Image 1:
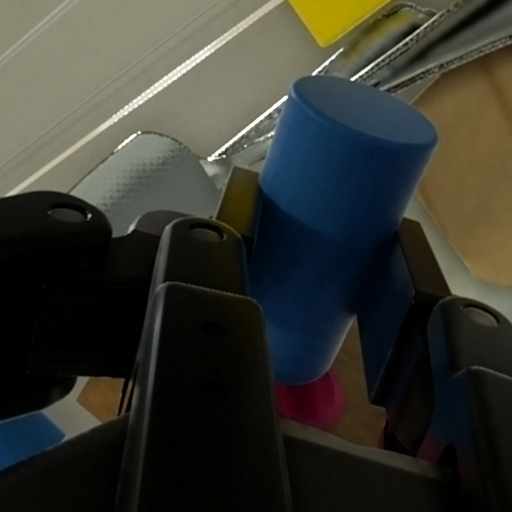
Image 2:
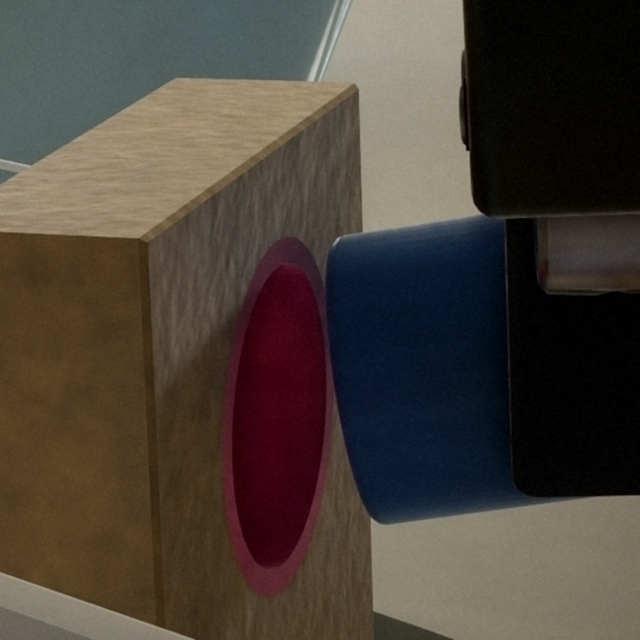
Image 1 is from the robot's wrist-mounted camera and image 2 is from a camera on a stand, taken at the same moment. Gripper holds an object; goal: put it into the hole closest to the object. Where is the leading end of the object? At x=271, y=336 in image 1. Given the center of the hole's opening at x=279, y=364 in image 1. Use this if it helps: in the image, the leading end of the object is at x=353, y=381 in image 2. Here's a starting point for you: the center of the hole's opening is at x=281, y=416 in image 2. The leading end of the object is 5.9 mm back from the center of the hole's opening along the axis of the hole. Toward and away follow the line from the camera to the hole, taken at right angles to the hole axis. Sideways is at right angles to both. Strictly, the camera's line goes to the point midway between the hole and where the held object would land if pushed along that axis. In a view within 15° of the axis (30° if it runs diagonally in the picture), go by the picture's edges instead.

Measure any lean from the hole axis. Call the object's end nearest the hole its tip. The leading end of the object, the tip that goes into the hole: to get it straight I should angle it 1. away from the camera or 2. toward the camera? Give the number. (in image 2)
1

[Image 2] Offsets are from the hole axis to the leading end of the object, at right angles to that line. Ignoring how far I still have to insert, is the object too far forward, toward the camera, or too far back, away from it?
It's too far back.

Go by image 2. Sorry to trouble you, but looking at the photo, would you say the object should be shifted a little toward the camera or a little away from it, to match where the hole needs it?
toward

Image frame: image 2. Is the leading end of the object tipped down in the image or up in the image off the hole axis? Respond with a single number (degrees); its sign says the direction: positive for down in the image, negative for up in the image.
+12

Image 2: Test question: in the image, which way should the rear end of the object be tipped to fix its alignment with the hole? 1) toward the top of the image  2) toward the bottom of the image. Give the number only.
2

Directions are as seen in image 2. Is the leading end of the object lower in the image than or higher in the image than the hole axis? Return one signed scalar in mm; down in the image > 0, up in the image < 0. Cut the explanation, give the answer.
-3.9

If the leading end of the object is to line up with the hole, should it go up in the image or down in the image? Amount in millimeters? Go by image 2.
Down, 3.9 mm

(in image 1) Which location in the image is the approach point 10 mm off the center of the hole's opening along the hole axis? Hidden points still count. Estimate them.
x=302, y=334

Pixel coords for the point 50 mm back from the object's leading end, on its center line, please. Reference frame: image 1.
x=351, y=143

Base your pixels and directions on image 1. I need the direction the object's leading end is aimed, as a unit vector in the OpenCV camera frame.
[-0.29, 0.84, 0.46]

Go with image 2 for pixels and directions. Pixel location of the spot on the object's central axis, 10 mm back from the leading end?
x=454, y=366

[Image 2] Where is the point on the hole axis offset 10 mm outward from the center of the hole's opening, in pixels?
x=379, y=423

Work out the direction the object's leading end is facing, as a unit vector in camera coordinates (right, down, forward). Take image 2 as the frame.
[-0.96, 0.15, 0.25]

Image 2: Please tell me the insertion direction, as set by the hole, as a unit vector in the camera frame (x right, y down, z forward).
[-0.92, -0.05, 0.38]

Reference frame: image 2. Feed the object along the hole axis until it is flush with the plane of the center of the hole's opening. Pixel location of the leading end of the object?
x=296, y=377

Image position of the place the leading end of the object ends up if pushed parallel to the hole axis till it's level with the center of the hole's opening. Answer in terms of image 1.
x=258, y=355

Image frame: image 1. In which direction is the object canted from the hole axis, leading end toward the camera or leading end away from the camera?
Away

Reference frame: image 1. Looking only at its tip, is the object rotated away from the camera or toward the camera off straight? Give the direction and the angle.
Away from the camera, 9°

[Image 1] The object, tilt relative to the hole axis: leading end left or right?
Right

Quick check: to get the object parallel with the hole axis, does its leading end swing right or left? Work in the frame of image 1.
Left
